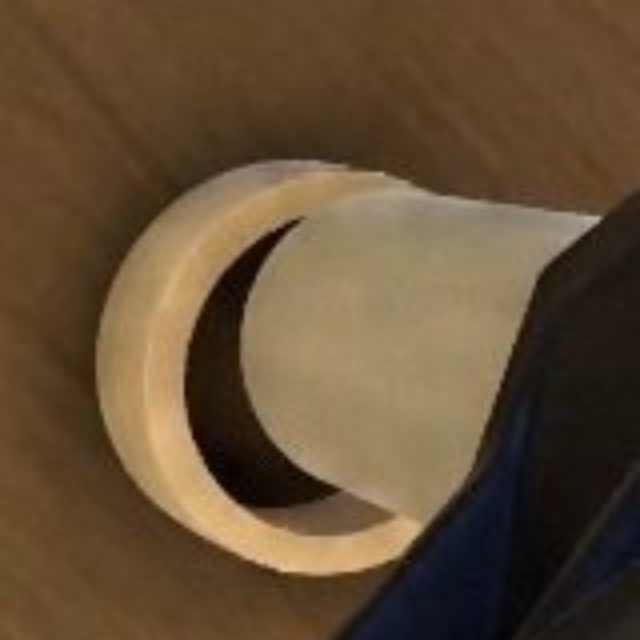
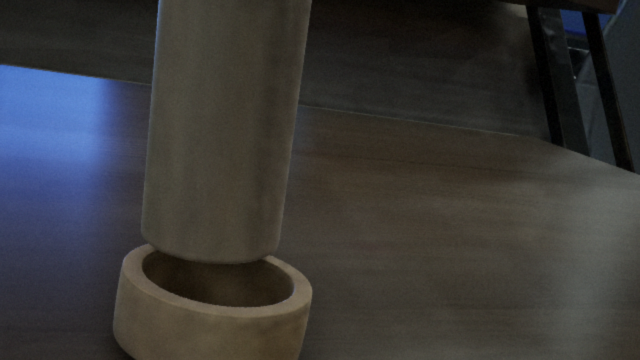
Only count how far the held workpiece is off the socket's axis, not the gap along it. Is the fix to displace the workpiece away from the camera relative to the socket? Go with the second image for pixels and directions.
No

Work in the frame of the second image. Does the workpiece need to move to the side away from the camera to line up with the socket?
No

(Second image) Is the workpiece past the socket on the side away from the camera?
Yes

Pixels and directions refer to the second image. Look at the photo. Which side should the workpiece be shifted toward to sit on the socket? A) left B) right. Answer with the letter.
B

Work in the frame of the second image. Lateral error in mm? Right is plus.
-3.3 mm

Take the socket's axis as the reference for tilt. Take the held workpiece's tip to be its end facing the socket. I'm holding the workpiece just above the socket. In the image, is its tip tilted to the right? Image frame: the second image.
Yes

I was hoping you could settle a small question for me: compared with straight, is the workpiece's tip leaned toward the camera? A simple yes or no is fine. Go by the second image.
No

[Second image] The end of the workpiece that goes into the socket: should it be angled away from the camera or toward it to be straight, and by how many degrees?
Toward the camera, 3.1°

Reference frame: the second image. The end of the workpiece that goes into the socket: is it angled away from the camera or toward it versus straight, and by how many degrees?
Away from the camera, 3.1°
